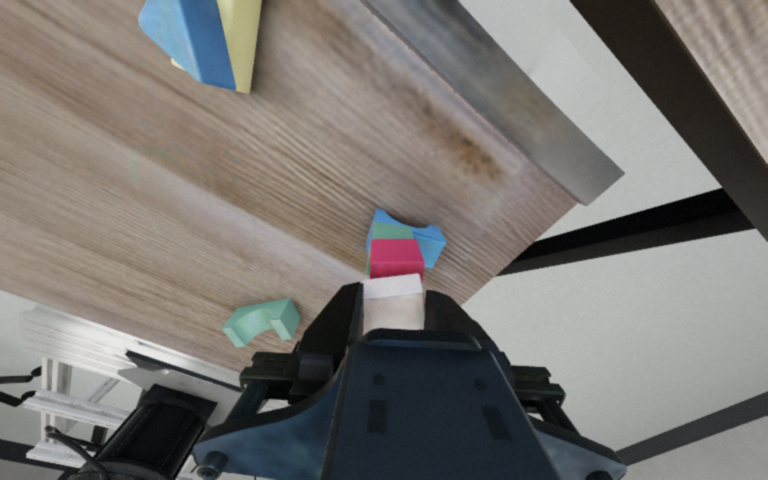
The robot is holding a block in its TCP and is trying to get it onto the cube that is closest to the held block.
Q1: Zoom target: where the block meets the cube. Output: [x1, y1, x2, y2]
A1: [320, 240, 440, 360]
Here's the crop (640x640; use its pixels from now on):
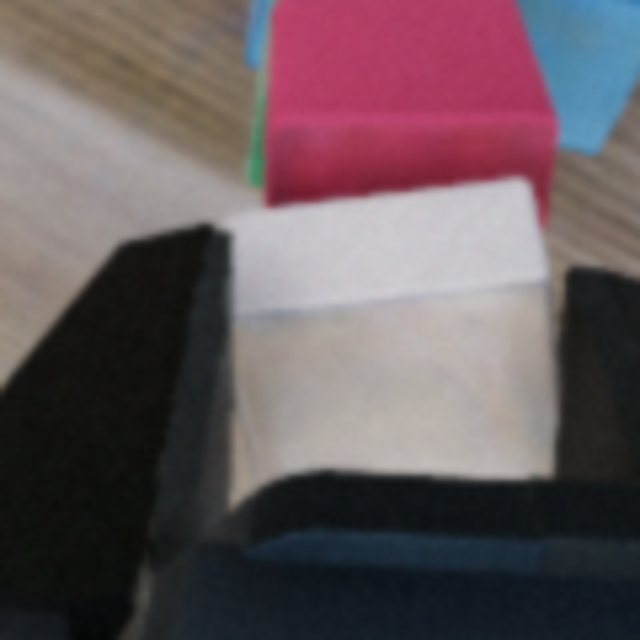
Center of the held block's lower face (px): [393, 301]
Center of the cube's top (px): [405, 242]
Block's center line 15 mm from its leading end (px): [399, 415]
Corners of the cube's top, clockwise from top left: [262, 117], [562, 122], [532, 353], [263, 350]
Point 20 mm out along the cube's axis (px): [417, 386]
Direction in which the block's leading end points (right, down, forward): [0.00, -0.49, 0.87]
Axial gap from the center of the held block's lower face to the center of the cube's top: 3.7 mm
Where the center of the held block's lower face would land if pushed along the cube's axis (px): [392, 277]
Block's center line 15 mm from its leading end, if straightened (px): [401, 412]
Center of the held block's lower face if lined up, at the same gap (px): [407, 266]
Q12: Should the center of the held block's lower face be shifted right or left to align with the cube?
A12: Right
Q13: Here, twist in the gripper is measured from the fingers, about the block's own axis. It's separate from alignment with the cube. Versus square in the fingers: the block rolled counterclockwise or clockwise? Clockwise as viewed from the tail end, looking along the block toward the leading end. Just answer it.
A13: Counterclockwise
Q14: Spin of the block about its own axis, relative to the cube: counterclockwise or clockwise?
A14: Counterclockwise
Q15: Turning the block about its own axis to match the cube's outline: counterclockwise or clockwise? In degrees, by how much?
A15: Clockwise, 10.3 degrees
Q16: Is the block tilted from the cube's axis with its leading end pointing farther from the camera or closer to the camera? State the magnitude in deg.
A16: Closer, 1.7 degrees
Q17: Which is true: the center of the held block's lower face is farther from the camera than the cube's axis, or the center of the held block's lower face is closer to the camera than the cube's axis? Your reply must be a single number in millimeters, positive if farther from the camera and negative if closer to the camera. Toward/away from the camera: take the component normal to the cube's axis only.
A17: 4.5
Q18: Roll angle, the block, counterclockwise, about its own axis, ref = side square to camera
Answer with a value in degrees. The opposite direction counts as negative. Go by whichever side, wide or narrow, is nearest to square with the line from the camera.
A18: 5.6
